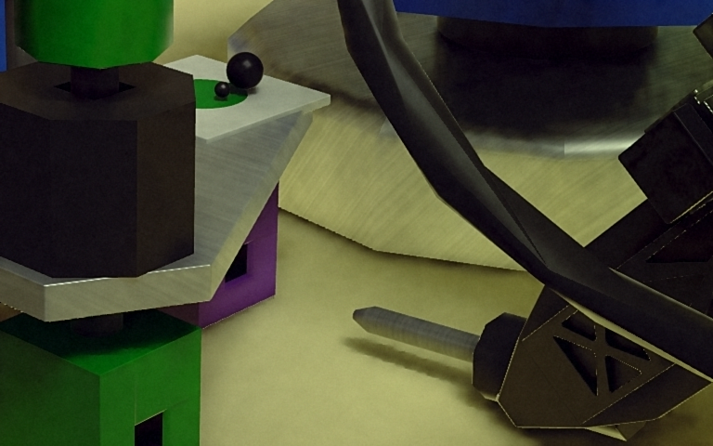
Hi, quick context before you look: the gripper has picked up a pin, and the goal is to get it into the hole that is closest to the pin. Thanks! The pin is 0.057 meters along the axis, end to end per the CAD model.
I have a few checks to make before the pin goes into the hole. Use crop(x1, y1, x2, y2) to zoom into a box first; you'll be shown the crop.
crop(130, 36, 540, 446)
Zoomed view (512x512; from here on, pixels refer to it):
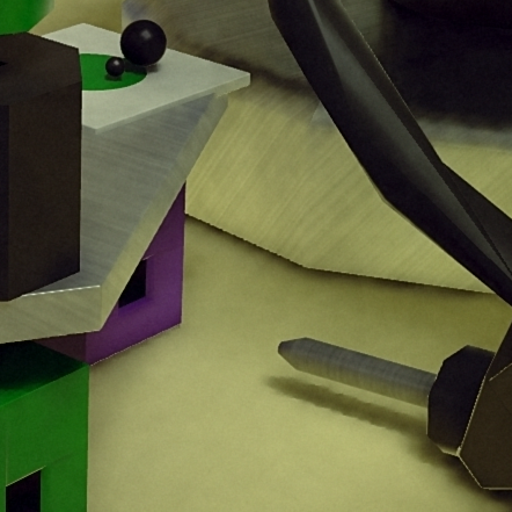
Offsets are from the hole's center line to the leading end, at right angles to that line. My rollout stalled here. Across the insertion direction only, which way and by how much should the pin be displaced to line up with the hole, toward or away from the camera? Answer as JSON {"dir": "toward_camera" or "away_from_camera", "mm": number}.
{"dir": "toward_camera", "mm": 4.1}
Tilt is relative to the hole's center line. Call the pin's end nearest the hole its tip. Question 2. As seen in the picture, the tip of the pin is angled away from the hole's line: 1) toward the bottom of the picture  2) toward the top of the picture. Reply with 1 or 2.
1
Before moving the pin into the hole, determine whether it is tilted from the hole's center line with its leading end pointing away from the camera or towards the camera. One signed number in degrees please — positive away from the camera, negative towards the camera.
-1
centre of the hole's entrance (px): (135, 285)
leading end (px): (280, 347)
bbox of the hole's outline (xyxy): [121, 259, 149, 310]
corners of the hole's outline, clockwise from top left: (121, 272), (149, 259), (148, 297), (121, 310)
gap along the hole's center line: 25.4 mm
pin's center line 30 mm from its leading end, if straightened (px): (450, 413)
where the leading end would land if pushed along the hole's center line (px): (148, 296)
